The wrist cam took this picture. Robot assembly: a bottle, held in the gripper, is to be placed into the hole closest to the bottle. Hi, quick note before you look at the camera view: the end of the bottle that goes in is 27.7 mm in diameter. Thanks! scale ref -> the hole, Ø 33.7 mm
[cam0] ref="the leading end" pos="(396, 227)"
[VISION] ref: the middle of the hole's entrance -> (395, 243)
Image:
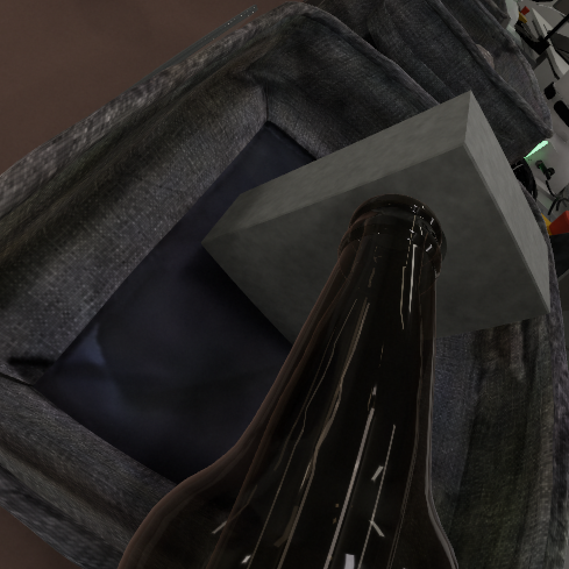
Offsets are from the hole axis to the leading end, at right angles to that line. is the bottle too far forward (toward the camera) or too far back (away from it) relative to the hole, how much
too far forward, 18.5 mm
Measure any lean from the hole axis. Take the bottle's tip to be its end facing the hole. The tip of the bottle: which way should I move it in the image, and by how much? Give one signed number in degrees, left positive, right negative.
-4.1°
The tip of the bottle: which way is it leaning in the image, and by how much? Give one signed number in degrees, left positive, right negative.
4.1°
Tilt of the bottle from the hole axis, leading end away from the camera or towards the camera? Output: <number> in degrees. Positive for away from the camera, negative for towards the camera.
0.5
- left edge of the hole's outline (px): (347, 227)
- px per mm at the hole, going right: 3.0
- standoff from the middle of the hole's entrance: 13.3 mm
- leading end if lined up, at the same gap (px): (386, 271)
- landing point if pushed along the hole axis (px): (405, 199)
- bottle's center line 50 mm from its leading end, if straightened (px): (341, 380)
